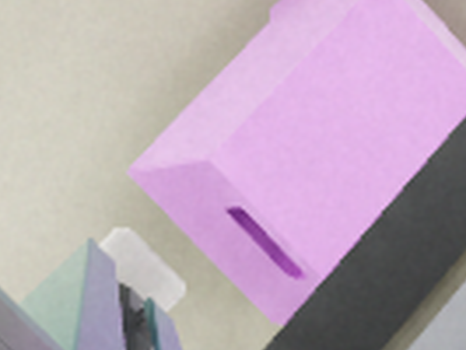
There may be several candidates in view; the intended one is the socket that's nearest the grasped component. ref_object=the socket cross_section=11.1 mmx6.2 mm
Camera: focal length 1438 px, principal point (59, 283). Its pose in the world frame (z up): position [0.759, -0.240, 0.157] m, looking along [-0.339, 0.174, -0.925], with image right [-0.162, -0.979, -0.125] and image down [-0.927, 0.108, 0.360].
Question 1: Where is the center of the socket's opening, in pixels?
(266, 243)

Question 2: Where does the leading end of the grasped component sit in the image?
(154, 256)

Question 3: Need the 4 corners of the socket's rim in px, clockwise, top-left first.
(222, 208), (241, 207), (311, 279), (289, 278)

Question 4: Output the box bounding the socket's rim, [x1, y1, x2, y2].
[222, 207, 311, 279]

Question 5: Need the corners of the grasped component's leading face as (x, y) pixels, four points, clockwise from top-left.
(118, 223), (127, 225), (191, 289), (180, 285)

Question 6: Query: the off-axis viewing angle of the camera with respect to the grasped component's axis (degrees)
83.6

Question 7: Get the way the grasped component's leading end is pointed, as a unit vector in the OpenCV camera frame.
[0.69, -0.72, 0.05]

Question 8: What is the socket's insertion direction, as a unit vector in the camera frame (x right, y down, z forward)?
[0.69, -0.72, 0.13]

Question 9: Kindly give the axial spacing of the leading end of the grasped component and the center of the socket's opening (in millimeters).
8

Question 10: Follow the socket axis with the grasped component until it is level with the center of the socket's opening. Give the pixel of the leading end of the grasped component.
(199, 209)

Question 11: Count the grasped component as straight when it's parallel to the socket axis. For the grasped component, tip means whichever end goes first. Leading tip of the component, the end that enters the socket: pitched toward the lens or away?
Toward the lens

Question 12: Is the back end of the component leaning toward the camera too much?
No

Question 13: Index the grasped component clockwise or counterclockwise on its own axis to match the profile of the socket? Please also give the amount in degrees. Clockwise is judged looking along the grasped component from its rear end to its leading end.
1.8° clockwise

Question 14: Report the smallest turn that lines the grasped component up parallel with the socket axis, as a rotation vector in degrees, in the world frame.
[3, 3, 0]

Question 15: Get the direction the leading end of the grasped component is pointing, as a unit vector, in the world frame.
[0.54, -0.75, -0.39]

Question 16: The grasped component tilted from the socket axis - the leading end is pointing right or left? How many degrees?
0.5° right

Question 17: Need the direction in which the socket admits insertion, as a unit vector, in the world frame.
[0.51, -0.73, -0.46]

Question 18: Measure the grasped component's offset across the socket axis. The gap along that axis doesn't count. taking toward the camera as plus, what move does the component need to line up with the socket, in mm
+10 mm

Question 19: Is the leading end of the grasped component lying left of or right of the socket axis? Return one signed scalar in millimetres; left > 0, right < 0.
8

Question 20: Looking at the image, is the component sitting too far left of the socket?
Yes

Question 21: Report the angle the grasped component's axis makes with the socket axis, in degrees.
4.2
